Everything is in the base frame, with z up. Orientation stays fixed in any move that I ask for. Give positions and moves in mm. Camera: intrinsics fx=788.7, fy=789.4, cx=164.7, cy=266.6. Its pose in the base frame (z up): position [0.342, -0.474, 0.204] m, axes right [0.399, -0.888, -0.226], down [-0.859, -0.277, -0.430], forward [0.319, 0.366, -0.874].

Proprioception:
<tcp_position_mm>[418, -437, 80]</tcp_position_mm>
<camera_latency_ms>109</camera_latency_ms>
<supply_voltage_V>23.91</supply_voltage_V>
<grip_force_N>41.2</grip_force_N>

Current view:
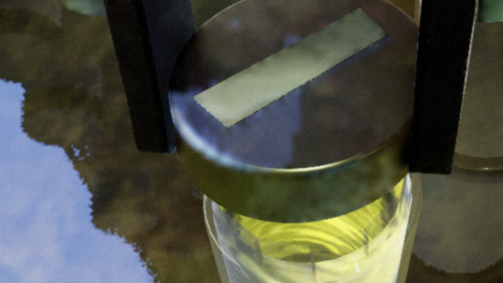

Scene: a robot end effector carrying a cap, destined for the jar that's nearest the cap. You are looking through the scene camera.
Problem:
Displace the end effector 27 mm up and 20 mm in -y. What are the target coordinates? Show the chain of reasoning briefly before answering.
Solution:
Now at [418, -437, 80]
Move by [0, -20, 27]
x: 418 + 0 = 418
y: -437 - 20 = -457
z: 80 + 27 = 107
=> [418, -457, 107]
